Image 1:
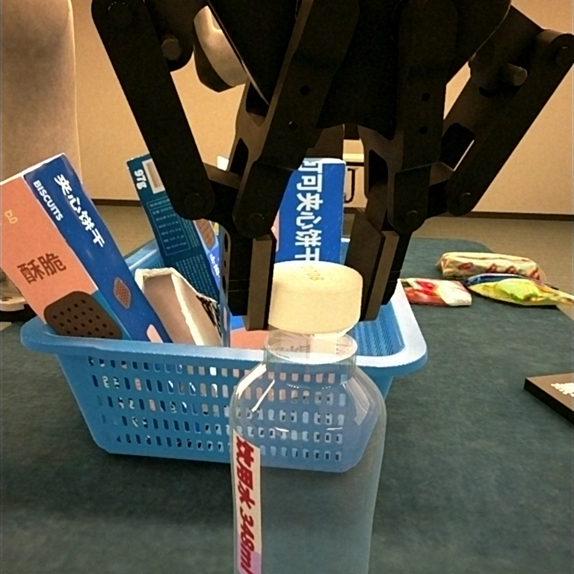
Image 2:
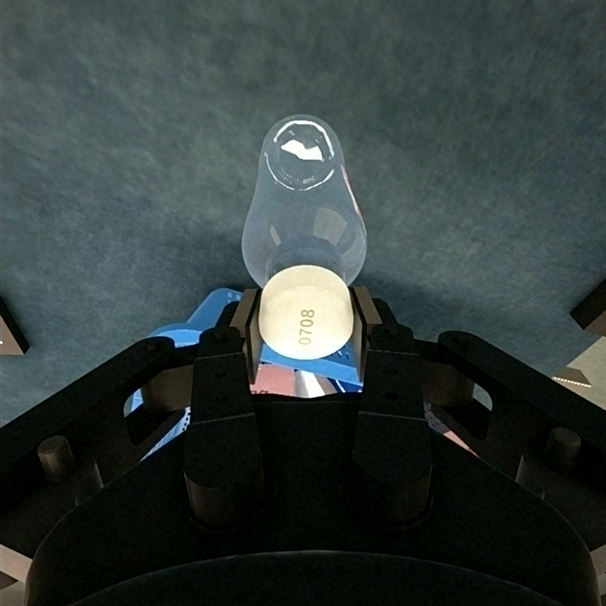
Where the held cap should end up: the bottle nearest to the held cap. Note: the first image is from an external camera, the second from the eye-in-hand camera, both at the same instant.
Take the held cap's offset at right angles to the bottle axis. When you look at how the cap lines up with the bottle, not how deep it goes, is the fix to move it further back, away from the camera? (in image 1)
No
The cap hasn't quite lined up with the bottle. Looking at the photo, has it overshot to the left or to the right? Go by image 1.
It has overshot to the left.
